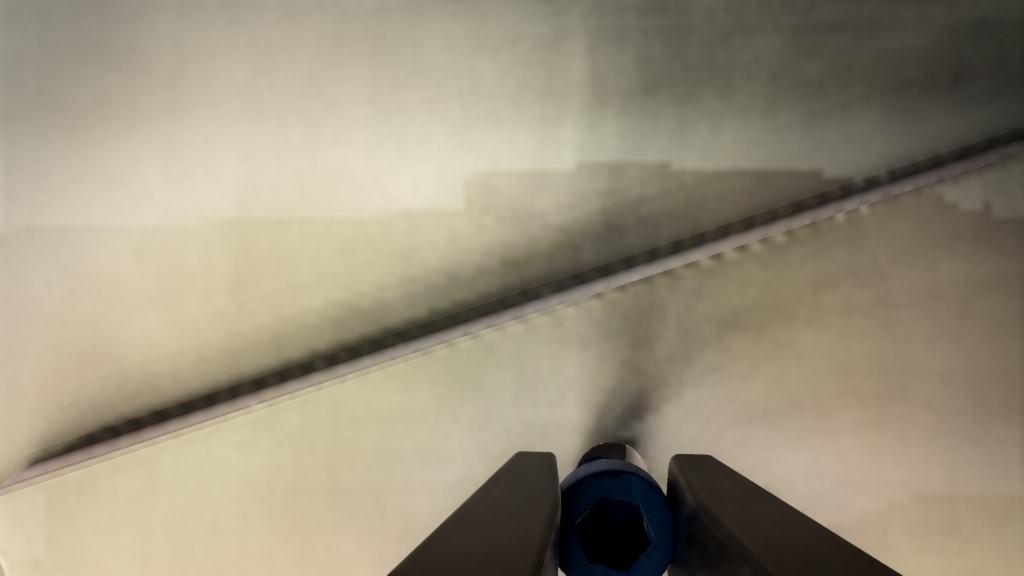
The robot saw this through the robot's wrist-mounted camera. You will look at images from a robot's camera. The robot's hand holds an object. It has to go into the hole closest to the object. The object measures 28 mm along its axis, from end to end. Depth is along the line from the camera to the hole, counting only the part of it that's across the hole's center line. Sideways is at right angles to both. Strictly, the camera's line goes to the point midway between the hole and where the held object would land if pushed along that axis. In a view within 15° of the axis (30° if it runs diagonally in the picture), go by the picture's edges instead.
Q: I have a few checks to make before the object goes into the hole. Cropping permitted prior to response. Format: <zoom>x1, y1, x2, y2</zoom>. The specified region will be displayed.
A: <zoom>520, 366, 730, 576</zoom>
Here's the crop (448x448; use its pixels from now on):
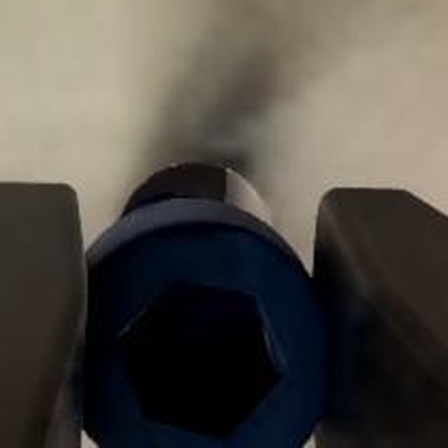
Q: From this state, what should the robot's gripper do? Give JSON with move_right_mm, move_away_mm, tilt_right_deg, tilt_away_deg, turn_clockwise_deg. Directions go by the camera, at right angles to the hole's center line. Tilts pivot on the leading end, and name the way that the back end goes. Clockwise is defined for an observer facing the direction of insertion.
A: {"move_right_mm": 1.8, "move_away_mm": 0.1, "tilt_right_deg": 2, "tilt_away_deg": 9, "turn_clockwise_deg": 0}
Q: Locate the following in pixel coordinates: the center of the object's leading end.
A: [172, 260]
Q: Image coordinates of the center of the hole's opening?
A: [194, 238]
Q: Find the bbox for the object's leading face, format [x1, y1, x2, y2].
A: [103, 191, 241, 329]
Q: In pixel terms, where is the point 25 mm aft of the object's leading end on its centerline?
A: [195, 343]
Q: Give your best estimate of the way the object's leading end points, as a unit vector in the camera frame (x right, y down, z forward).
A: [0.04, 0.03, 1.00]
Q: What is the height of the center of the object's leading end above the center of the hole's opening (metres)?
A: 0.0016 m
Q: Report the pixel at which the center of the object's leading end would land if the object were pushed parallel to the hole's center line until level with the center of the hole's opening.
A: [168, 253]
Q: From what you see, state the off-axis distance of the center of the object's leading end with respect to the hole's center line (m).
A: 0.0018 m
